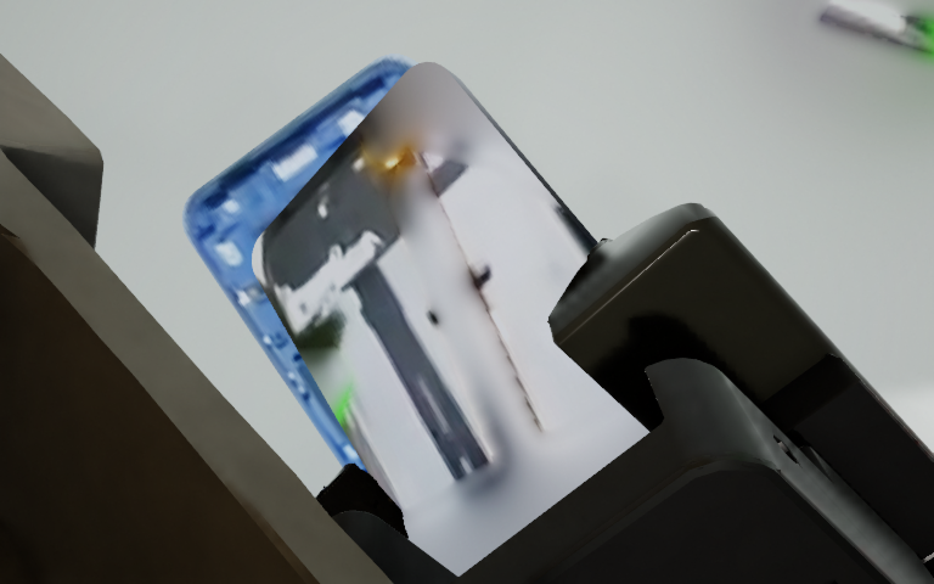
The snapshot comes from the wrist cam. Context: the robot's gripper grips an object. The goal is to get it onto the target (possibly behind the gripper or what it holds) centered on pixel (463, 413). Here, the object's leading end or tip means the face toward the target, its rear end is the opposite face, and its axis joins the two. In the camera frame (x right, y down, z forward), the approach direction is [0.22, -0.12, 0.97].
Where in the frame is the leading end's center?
(508, 402)
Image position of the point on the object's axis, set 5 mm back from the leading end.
(499, 404)
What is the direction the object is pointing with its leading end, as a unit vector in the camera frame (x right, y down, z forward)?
[0.44, 0.06, 0.89]
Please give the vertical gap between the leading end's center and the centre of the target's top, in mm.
23.0 mm
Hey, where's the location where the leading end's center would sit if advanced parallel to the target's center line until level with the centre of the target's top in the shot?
(523, 378)
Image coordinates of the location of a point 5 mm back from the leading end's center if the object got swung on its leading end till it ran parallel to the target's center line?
(504, 408)
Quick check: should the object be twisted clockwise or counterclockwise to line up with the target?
clockwise
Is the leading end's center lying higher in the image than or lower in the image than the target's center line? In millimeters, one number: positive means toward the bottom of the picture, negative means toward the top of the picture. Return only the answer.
-10.0
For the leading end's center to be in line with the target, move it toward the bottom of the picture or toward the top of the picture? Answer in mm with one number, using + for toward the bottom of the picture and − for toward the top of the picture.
10.0
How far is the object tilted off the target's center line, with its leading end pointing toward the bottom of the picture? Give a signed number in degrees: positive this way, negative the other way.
9.9
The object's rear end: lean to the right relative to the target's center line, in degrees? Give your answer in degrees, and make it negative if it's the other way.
-13.9
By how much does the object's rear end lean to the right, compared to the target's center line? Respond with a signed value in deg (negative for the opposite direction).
-13.9
